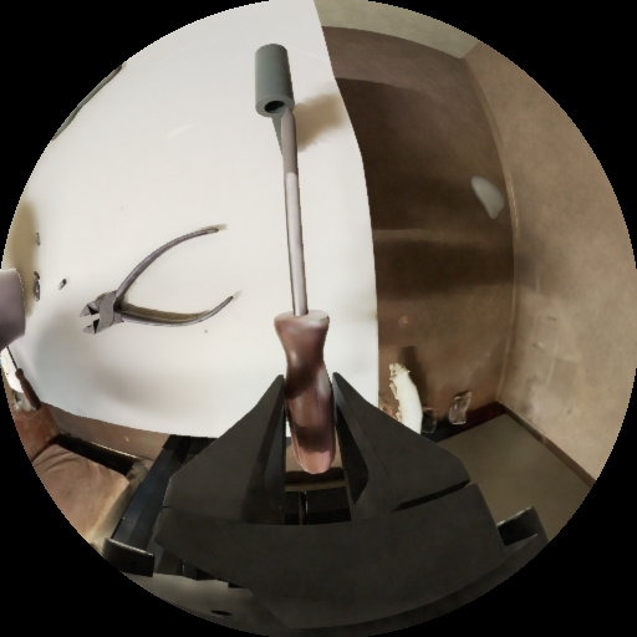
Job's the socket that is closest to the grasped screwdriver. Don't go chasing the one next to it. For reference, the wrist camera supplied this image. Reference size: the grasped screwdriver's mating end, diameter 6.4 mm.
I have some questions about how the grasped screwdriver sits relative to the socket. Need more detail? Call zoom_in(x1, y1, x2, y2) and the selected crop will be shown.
zoom_in(210, 50, 340, 180)
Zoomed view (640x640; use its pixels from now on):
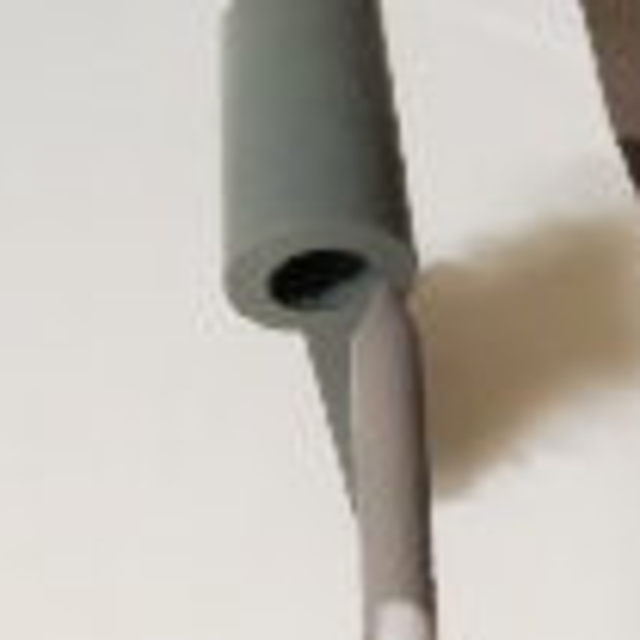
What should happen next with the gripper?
Tilt the grasped screwdriver's rear end 3 deg to the right, pivoting on its leading end. Move the grasped screwdriver 5.8 mm to the left and 1.8 mm nearer to the camera. Then push it straight in.
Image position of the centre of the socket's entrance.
[321, 281]
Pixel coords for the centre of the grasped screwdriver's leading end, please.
[385, 285]
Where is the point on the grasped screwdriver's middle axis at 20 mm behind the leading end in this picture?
[391, 437]
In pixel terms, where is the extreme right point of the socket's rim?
[377, 274]
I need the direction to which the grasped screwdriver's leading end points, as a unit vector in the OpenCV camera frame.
[-0.07, -0.97, -0.23]
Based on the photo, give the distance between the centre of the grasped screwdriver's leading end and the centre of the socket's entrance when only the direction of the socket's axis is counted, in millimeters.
0.1
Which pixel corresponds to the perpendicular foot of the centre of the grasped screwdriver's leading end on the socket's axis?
[321, 282]
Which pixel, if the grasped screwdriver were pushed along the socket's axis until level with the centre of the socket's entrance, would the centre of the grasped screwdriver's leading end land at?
[385, 284]
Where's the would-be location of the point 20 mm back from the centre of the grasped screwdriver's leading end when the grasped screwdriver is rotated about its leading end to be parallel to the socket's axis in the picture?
[404, 436]
